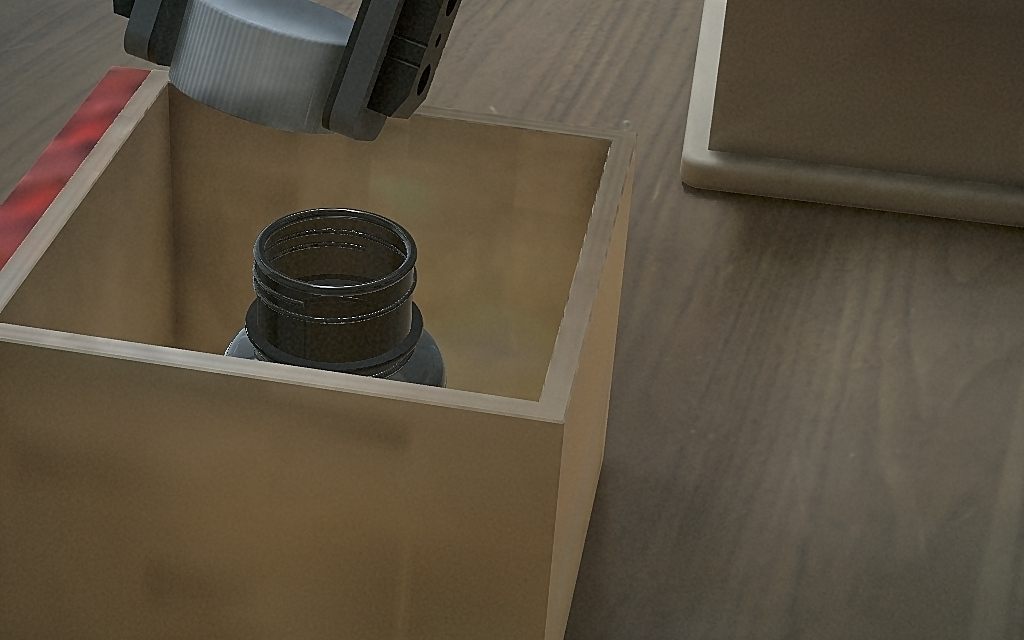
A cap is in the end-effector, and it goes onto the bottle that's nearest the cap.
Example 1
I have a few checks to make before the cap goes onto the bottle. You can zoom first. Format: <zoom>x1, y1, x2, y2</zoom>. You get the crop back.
<zoom>30, 0, 530, 500</zoom>
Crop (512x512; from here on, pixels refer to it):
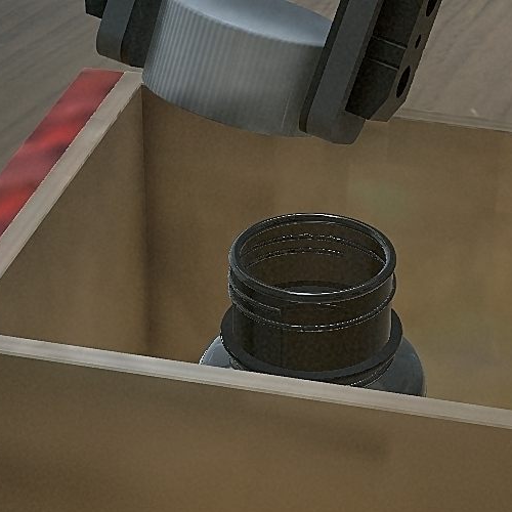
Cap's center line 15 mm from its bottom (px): (255, 28)
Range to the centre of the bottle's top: 40.1 cm
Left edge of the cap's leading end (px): (141, 76)
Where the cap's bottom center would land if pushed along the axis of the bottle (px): (235, 217)
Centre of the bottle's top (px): (313, 251)

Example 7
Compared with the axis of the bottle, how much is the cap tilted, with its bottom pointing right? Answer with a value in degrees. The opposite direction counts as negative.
-15

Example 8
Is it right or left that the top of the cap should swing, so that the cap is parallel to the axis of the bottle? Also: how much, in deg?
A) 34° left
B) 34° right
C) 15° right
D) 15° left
D

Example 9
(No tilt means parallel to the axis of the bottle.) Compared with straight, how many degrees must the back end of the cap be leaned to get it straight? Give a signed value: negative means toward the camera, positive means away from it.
-12°
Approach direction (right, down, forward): [-0.06, 0.84, 0.54]
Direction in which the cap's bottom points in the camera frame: [-0.30, 0.90, 0.31]

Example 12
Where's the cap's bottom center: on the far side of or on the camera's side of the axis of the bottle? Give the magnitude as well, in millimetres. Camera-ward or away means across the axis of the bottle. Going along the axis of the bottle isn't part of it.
Far side, 13.1 mm

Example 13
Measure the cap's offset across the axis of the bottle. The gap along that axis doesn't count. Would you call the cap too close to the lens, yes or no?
No
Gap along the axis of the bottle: 25.5 mm
